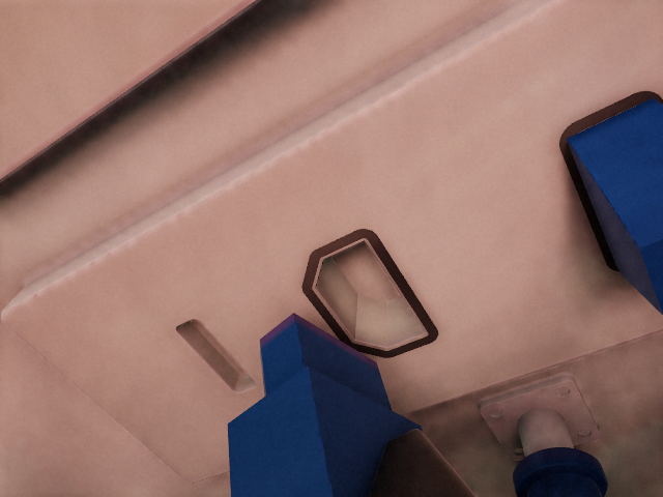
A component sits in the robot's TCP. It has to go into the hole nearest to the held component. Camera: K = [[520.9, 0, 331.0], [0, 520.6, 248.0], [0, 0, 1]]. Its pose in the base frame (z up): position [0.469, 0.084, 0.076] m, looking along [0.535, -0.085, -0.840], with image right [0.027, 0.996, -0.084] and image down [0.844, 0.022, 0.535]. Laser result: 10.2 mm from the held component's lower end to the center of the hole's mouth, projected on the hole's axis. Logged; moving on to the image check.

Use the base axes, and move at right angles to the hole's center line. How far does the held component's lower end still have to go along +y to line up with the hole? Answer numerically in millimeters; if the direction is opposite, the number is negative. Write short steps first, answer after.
Move right ≈ 6.1 mm, along [0.09, 1.00, 0.00]
Move to the far side ≈ -1.5 mm, along [1.00, -0.09, 0.00]
y: 6.1 × 1.0 + -1.5 × -0.09 = 6.2 mm
Answer: 6.2

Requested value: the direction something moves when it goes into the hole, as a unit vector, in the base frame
[0.00, 0.00, -1.00]

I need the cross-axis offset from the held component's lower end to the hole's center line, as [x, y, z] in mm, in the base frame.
[-0.9, 6.2, 0.0]

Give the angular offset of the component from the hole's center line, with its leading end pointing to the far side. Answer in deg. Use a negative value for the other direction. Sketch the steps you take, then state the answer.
If it were straight, the component would be seen about 45° from end-on
It's seen about 52° from end-on
Its rear end leans 52 - 45 = 7° to the far side, so its leading end points to the near side
Answer: -7

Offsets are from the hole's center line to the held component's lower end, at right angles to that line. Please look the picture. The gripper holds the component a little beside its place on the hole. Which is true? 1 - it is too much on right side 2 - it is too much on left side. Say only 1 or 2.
2

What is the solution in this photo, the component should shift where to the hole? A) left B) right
B

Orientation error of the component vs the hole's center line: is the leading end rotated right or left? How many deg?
Left, 16 deg

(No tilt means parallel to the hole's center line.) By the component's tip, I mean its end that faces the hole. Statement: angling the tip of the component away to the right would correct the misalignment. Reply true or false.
true

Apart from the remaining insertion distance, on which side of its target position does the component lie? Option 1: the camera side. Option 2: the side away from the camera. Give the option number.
2

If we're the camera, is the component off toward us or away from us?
away from us

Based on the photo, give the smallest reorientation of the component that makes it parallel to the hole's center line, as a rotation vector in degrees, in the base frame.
[16, -8, 0]

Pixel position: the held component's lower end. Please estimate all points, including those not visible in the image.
(315, 355)

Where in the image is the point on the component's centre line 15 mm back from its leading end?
(339, 463)

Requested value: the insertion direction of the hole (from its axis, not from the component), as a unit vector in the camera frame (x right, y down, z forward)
[0.08, -0.54, 0.84]

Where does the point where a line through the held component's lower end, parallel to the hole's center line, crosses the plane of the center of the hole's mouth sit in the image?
(323, 307)

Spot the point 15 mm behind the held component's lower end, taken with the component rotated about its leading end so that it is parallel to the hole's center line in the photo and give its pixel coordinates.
(300, 455)
